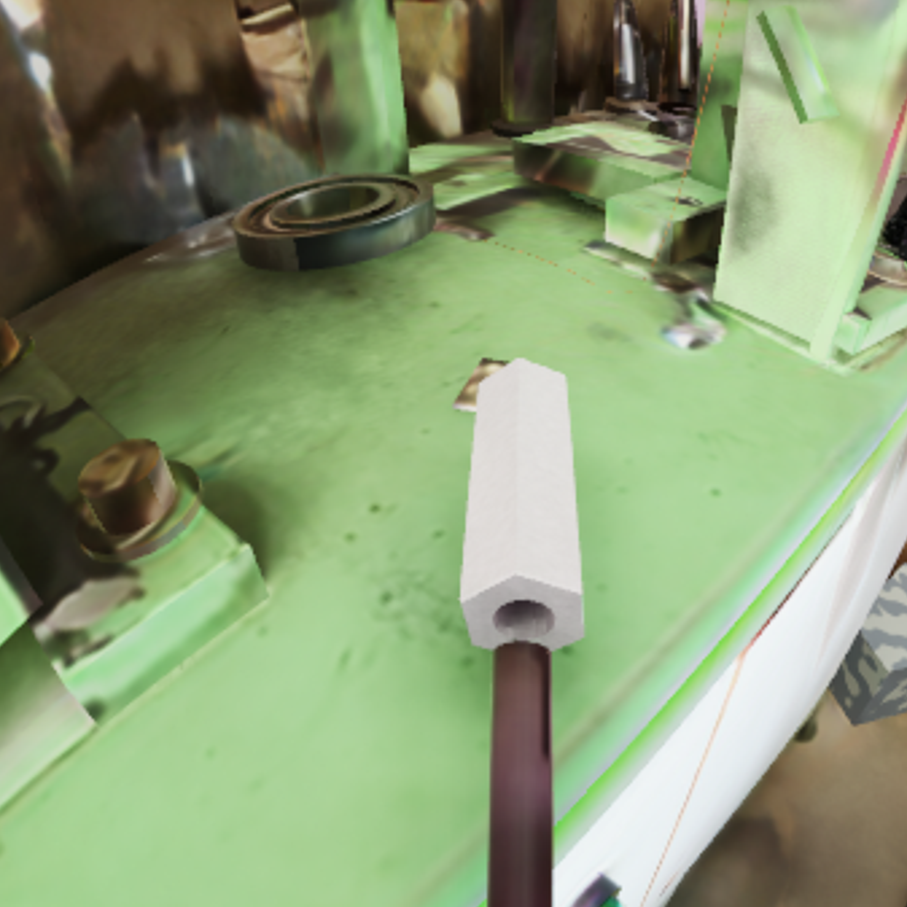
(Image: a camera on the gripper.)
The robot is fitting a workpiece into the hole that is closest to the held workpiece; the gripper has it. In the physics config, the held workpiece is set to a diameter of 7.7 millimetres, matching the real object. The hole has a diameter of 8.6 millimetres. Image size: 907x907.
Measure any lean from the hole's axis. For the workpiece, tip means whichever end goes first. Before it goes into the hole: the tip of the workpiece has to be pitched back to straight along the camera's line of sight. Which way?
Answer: Away from the lens
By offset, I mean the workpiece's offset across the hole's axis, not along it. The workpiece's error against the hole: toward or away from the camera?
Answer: Toward
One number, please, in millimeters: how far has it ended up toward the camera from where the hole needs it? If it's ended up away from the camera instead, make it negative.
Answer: +2 mm
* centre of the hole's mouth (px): (524, 620)
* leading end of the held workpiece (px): (521, 654)
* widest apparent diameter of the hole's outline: 63 px
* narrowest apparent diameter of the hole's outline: 40 px
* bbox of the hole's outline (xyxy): [492, 599, 555, 639]
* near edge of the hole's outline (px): (524, 599)
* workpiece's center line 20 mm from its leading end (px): (520, 807)
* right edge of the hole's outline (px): (555, 620)
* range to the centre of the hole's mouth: 9.9 cm
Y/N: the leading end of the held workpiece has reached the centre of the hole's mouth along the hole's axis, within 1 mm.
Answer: no
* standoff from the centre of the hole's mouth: 7 mm
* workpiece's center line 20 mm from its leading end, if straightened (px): (520, 795)
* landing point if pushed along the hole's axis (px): (522, 609)
